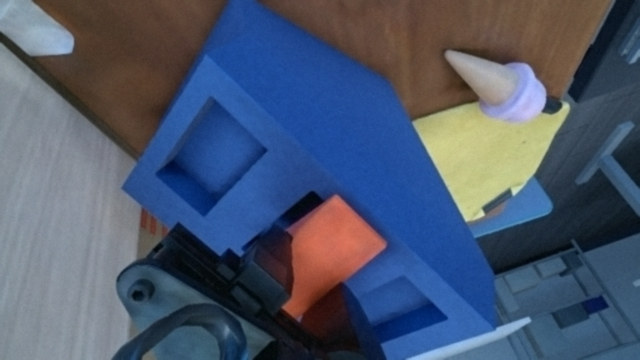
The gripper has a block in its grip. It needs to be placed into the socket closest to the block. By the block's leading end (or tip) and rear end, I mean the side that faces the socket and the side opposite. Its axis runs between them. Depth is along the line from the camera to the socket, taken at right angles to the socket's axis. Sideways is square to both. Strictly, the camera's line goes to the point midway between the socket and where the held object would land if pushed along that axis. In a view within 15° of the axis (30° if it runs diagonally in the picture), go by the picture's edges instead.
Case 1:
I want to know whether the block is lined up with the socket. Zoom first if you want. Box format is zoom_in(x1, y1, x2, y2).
zoom_in(140, 20, 480, 360)
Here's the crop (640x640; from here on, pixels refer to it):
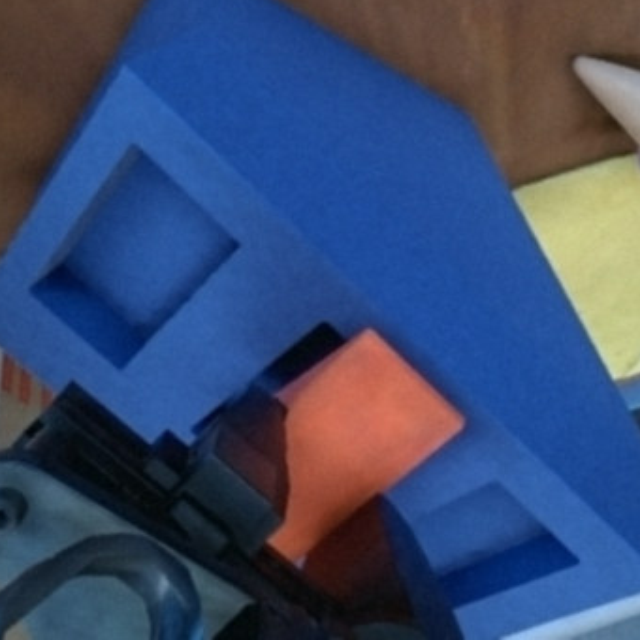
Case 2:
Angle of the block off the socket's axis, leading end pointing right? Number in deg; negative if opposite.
+1
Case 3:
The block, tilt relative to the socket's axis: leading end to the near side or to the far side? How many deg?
5° to the near side
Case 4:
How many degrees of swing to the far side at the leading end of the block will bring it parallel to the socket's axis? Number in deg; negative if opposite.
+5
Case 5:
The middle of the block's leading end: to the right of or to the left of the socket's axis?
Right
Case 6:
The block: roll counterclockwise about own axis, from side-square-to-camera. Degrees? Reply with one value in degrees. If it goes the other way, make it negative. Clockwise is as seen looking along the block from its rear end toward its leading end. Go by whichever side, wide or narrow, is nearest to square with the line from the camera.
-21
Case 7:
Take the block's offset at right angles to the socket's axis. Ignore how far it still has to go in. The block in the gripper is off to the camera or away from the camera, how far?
To the camera, 11 mm.
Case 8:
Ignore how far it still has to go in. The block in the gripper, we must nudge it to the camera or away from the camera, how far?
Away from the camera, 11 mm.
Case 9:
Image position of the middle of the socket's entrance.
(296, 421)
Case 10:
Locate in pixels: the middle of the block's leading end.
(336, 422)
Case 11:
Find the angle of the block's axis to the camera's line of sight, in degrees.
51
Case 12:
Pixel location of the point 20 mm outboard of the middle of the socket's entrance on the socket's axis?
(263, 481)
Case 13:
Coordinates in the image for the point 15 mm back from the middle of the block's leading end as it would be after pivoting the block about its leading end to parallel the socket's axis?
(314, 469)
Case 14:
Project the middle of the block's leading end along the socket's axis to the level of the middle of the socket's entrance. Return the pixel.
(342, 411)
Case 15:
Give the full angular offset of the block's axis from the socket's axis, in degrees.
5
